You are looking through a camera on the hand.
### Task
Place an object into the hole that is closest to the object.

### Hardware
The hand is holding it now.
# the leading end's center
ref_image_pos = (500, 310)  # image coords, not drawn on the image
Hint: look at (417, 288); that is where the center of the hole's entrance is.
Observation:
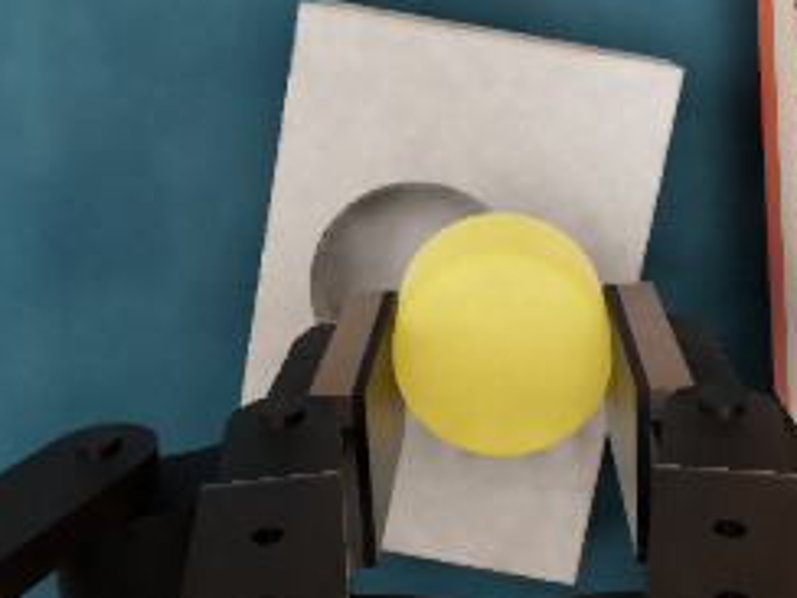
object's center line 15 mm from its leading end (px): (501, 350)
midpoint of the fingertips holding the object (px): (503, 367)
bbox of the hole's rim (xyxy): [309, 182, 526, 391]
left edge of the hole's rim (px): (309, 276)
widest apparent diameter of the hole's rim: 219 px
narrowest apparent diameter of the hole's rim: 209 px
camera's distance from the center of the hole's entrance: 17.7 cm
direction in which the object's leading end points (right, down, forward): [0.04, -0.23, 0.97]
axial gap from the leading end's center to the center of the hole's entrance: 0.012 m
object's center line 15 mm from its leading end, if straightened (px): (501, 344)
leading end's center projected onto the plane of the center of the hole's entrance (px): (500, 287)
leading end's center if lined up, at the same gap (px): (412, 311)

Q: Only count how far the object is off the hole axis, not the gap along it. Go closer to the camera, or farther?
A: Farther.

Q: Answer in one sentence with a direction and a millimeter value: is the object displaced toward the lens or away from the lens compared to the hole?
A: It is displaced 2 mm toward the lens.

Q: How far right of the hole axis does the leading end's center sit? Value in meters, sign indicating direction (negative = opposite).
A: 0.013

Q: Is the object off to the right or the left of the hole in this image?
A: The right
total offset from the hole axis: 0.013 m
